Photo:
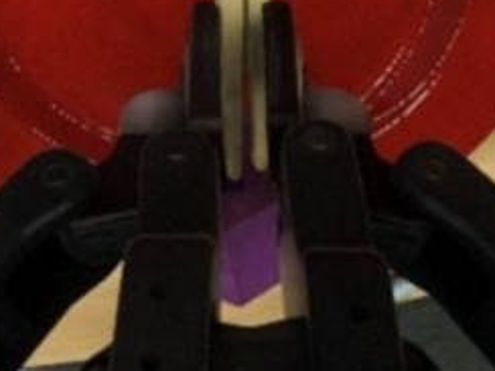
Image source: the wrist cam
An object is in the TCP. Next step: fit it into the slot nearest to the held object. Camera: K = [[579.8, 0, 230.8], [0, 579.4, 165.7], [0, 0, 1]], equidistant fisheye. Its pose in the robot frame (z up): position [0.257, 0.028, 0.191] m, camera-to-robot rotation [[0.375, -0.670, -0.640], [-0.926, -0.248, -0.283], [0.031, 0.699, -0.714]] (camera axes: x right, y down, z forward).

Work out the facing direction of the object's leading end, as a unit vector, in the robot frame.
[-0.91, -0.41, -0.02]

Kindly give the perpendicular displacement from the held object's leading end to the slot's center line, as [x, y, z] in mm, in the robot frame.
[-3.9, 6.8, 1.3]

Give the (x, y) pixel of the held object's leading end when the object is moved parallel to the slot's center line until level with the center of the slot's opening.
(248, 179)

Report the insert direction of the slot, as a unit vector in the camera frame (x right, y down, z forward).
[0.13, 0.70, 0.70]

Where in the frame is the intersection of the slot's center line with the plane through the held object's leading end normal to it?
(218, 176)

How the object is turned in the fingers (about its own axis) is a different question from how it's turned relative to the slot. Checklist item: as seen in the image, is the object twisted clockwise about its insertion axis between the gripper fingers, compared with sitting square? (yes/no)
No

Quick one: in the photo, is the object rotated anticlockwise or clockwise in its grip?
It's rotated anticlockwise in its grip.

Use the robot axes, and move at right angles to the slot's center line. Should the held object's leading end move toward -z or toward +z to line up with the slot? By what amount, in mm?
1.3 mm +z

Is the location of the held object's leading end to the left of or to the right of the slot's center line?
right

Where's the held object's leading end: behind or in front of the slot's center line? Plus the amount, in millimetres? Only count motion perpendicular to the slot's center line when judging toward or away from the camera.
0.5 mm behind

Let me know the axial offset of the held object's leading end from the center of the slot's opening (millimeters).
3.7

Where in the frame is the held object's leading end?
(247, 170)

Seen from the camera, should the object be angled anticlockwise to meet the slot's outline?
No

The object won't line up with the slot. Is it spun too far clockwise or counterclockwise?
It's spun 23° too far counterclockwise.

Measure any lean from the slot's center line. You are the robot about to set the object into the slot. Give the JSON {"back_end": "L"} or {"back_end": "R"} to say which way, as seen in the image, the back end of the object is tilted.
{"back_end": "R"}

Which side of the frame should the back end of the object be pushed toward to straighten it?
Left

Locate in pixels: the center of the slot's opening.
(220, 186)
